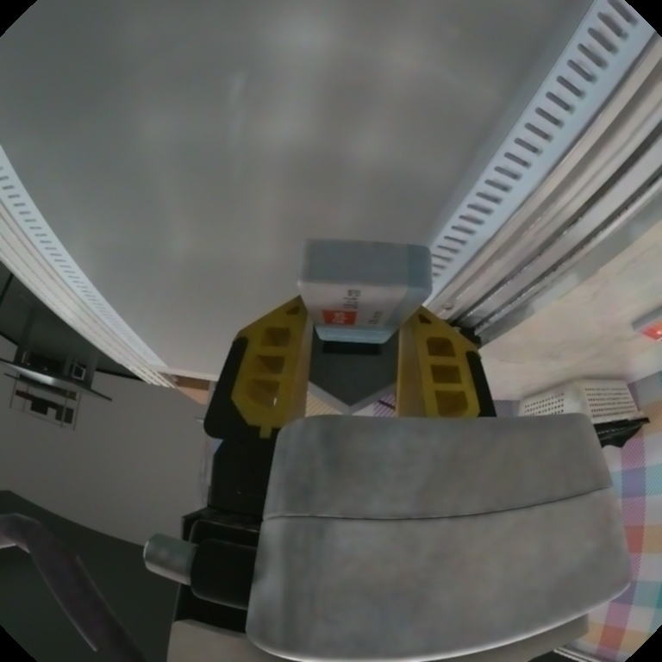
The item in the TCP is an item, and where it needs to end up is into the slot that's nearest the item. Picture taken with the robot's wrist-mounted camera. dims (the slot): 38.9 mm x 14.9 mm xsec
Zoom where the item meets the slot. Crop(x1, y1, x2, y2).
crop(150, 120, 490, 460)
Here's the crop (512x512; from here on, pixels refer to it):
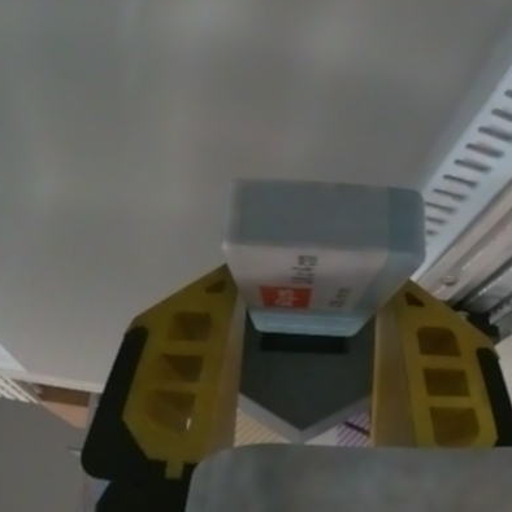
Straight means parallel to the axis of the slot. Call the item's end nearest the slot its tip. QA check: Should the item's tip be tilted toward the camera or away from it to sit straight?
The tip should be tilted 14.0° toward the camera.
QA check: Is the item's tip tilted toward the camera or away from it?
The tip is tilted 14.0° away from the camera.
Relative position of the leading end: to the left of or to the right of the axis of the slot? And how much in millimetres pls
0 mm
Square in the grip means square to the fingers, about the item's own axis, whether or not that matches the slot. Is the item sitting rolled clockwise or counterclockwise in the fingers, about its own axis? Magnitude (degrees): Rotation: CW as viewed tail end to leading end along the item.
clockwise, 0.2°
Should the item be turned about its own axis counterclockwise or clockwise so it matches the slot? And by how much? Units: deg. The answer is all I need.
counterclockwise, 1.0°
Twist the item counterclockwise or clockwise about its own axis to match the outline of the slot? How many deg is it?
counterclockwise, 1.0°
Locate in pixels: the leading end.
(306, 316)
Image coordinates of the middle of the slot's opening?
(304, 336)
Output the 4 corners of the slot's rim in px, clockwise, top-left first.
(260, 318), (349, 322), (349, 354), (257, 350)
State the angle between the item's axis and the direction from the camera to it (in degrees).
10.6°
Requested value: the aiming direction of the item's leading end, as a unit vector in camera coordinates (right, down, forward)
[0.03, 0.18, 0.98]
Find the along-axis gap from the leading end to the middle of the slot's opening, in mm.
20 mm
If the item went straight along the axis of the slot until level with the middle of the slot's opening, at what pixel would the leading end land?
(303, 335)
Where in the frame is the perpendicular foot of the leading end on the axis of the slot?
(306, 316)
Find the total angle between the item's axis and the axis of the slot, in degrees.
14.0°
